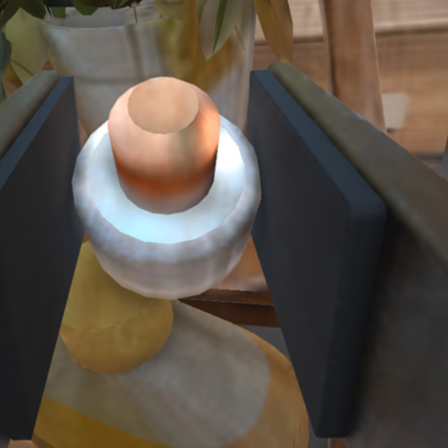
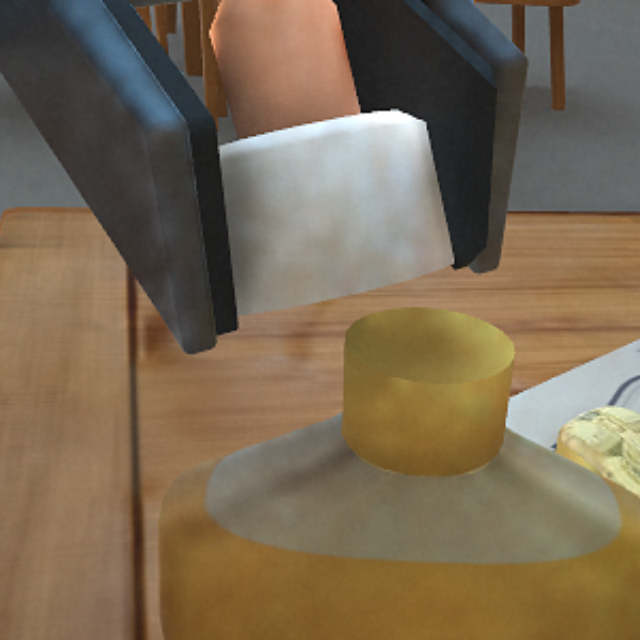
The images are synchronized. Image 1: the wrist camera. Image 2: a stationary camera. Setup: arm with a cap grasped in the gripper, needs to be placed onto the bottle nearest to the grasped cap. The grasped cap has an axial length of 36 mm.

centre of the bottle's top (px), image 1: [102, 278]
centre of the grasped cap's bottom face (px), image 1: [168, 220]
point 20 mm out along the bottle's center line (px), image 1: [76, 206]
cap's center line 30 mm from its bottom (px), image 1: [164, 131]
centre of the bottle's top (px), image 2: [430, 343]
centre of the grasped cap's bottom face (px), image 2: [339, 286]
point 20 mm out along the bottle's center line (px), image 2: [441, 207]
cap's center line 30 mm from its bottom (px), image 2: [277, 38]
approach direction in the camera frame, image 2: [-0.10, 0.81, 0.57]
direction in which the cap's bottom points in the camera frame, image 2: [0.21, 0.92, 0.32]
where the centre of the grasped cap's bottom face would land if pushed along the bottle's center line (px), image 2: [337, 366]
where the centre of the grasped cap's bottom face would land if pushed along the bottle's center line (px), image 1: [177, 261]
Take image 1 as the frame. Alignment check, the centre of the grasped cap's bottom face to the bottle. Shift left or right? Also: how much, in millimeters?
left, 15.8 mm
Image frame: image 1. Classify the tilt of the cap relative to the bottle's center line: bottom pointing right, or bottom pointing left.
left
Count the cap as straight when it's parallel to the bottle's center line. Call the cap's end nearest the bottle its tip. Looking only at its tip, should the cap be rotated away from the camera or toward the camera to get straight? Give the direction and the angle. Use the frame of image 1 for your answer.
Toward the camera, 24°
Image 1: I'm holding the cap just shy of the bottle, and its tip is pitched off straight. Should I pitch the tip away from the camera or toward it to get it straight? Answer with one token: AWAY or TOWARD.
TOWARD
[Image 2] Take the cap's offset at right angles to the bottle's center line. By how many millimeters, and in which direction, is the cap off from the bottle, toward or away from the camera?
9.3 mm toward the camera
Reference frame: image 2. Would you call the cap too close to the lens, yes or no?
Yes
